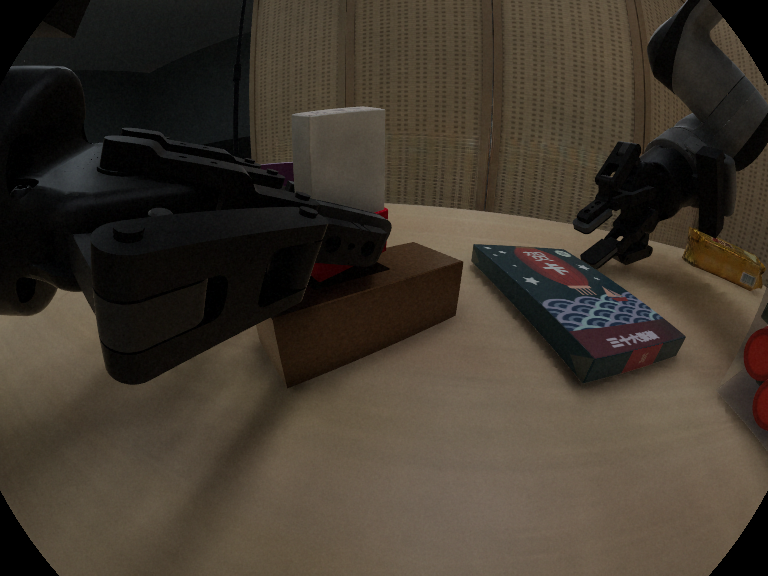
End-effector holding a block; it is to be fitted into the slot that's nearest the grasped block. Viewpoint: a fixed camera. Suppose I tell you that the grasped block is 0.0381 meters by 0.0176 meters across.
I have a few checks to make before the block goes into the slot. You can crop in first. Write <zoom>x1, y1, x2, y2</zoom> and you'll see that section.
<zoom>190, 90, 470, 370</zoom>
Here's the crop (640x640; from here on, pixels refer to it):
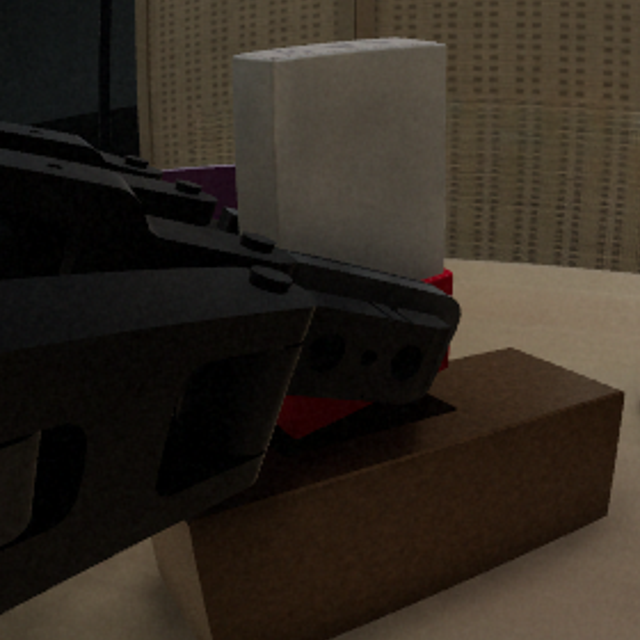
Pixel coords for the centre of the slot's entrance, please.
[352, 415]
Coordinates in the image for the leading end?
[351, 381]
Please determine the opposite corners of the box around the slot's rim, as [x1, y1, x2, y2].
[244, 382, 459, 458]
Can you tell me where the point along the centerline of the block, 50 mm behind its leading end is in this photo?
[343, 134]
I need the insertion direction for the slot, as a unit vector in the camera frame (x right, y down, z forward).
[-0.02, 0.90, 0.44]
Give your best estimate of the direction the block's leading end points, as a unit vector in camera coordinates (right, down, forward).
[-0.04, 0.77, 0.64]
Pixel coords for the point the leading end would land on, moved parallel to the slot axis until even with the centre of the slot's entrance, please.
[352, 413]
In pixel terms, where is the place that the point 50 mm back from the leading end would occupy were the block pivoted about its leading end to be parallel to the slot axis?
[347, 127]
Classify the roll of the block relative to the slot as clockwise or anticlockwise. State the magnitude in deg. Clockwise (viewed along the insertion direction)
anticlockwise, 6°
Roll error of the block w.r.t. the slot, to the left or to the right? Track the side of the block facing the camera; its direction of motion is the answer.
right
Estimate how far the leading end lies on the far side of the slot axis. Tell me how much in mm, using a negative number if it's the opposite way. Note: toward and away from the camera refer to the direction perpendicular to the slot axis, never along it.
1.1
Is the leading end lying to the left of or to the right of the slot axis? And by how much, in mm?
left, 0.2 mm
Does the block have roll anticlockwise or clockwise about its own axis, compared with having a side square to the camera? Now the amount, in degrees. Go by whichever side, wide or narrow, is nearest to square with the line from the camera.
anticlockwise, 35°
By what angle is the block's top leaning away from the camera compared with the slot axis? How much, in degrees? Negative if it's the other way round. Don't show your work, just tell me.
-14
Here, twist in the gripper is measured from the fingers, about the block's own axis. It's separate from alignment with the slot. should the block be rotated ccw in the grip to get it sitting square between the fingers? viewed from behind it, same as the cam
no
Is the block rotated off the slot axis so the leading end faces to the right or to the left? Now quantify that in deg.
right, 1°
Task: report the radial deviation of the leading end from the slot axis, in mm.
1.1 mm
